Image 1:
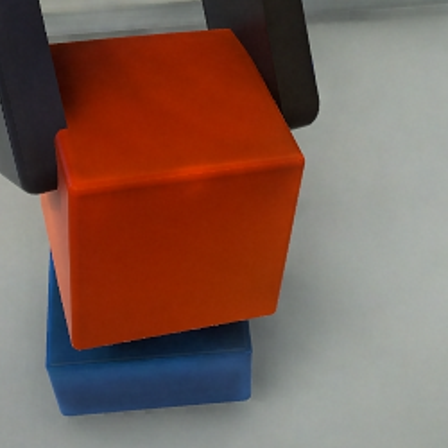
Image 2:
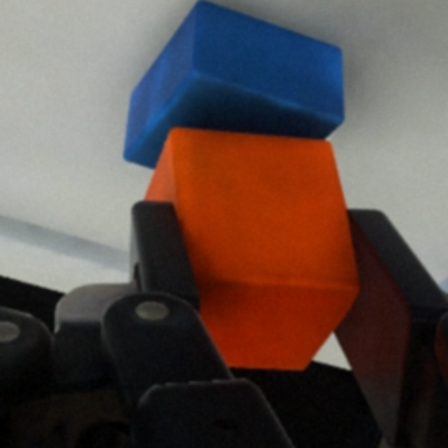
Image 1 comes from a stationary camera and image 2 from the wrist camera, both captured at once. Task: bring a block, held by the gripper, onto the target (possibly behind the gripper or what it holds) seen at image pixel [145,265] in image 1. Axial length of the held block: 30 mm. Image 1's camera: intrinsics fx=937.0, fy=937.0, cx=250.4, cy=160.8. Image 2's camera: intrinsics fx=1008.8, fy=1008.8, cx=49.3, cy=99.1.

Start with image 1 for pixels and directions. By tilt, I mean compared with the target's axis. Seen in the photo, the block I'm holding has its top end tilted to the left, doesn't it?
No
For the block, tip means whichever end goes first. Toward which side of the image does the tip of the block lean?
Left
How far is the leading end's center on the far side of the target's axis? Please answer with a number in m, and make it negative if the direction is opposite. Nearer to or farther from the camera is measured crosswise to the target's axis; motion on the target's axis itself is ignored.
-0.0029
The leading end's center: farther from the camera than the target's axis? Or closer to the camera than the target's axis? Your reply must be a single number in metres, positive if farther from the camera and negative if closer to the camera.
-0.0029
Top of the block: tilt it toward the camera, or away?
Toward
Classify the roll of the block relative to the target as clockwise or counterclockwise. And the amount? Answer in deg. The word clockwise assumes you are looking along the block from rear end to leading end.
counterclockwise, 11 degrees
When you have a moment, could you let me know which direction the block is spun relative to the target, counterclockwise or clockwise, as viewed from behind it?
Counterclockwise
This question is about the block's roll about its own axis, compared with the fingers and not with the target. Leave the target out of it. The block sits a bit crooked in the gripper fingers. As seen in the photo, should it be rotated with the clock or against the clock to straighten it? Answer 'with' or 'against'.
against
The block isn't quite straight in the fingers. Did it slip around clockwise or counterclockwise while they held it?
It slipped around clockwise, 8 degrees.
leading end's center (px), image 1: x=153, y=257
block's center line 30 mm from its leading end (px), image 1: x=163, y=96
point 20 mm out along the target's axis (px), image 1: x=134, y=183
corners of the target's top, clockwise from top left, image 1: x=49, y=191, x=230, y=177, x=253, y=350, x=43, y=370
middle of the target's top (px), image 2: x=228, y=144
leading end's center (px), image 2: x=228, y=181
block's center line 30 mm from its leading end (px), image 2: x=250, y=329
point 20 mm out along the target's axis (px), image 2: x=224, y=240
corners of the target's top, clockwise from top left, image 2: x=193, y=71, x=350, y=123, x=258, y=204, x=119, y=162
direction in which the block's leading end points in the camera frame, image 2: [-0.01, -0.76, 0.65]
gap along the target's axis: 0.0060 m
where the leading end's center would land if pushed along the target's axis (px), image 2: x=229, y=153
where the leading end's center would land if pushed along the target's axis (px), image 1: x=156, y=280
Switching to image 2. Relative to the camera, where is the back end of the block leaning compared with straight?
Toward the camera
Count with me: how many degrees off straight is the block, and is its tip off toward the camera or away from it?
4 degrees, away from the camera.
